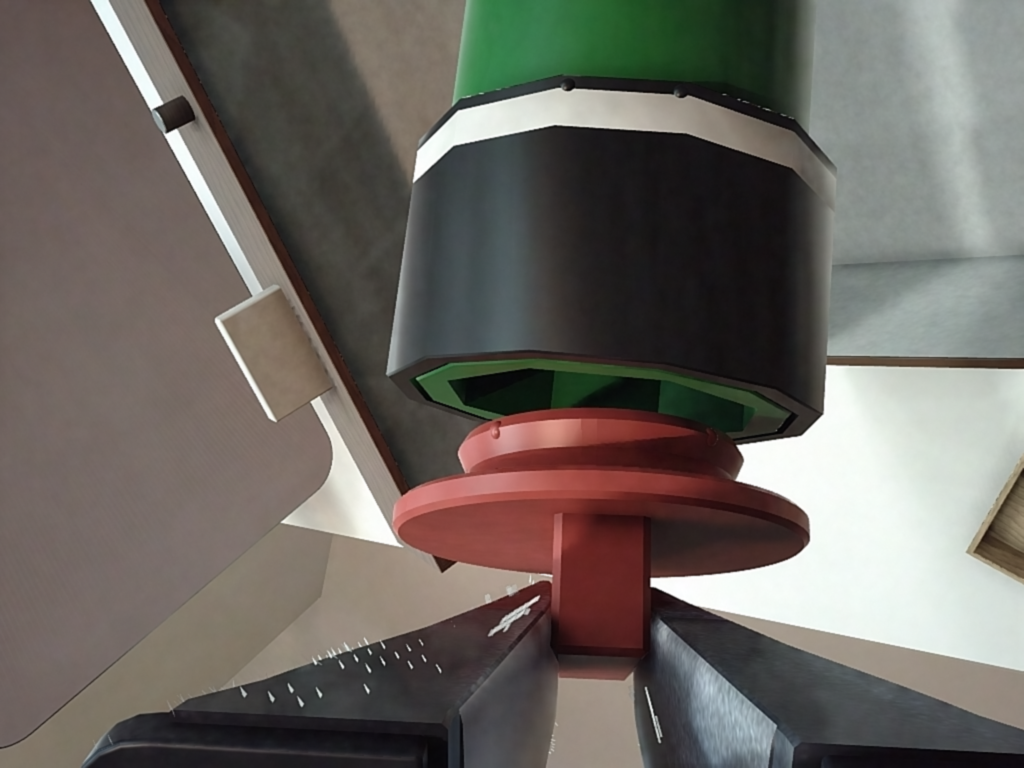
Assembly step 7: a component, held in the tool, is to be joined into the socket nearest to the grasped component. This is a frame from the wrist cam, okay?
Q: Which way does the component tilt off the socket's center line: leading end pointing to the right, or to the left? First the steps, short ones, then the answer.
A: Leading end at (599, 449)
30 mm back along its center line: (595, 661)
If it were straight, that would be at (579, 660)
The difference has a component of 15.8 px to the right
At about 7.27 px/mm, that's 15.8 / 7.27 = 2.2 mm
Its back end leans asin(2.2 / 30) = 4° that way, so its leading end points to the left
Answer: Left

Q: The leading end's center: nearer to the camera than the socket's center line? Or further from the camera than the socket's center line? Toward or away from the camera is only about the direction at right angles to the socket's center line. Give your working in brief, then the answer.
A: Leading end at (599, 449), socket at (599, 407)
Gap along the axis ≈ 5.8 mm
Pushed straight in, it lands at (603, 410)
Its miss has a component of 3.2 px further from the camera
Scale that way ≈ 1.3 px/mm
Offset = 3.2 / 1.3 = 2.5 mm
Answer: Further

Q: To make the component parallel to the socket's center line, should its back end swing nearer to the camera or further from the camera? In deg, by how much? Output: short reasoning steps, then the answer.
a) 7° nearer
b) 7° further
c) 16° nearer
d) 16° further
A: If it were straight, the component would be seen about 81° from end-on
It's seen about 74° from end-on
Its back end leans 81 - 74 = 7° nearer to the camera, so its leading end points further from the camera
Answer: b

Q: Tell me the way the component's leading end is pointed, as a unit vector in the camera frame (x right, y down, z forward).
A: [0.05, -0.94, 0.33]

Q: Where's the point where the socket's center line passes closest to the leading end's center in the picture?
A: (596, 446)
